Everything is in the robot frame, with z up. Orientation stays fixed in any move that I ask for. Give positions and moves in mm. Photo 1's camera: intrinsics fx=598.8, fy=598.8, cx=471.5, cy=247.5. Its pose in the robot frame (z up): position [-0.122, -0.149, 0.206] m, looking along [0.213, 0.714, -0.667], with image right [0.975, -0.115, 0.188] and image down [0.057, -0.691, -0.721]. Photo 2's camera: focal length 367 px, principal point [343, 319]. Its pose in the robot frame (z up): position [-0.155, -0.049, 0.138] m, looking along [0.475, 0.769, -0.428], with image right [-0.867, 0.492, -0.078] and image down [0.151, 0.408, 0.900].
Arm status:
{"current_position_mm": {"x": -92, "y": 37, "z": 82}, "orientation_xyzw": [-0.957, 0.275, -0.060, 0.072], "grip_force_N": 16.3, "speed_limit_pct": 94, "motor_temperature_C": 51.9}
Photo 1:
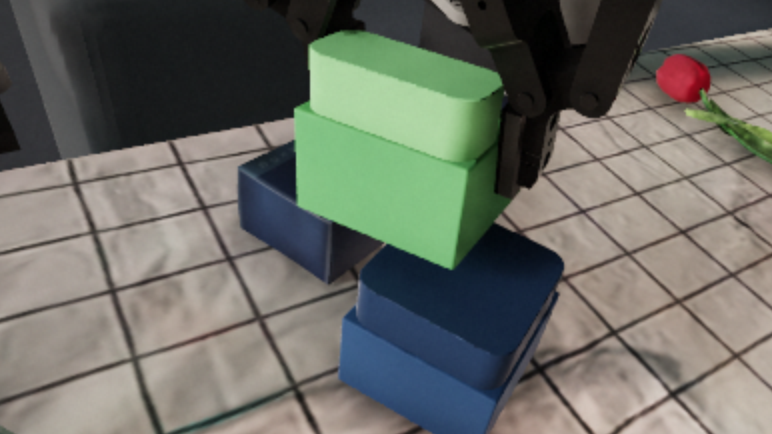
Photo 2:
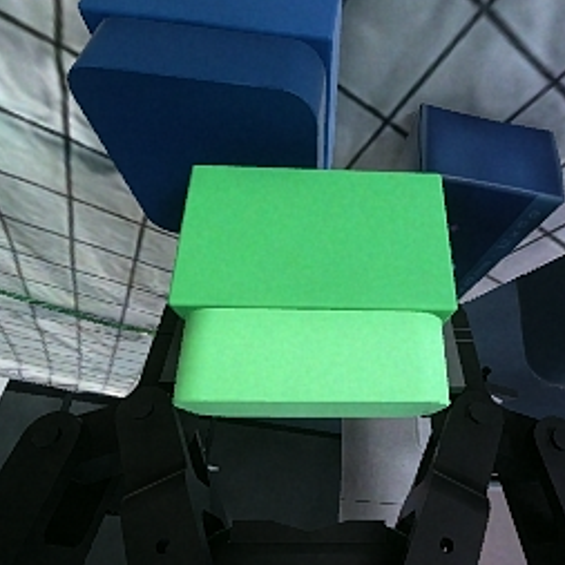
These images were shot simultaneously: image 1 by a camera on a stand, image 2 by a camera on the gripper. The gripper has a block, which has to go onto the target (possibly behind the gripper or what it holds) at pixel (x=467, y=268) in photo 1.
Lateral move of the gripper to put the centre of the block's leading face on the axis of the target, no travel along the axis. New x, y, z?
{"x": -74, "y": 7, "z": 82}
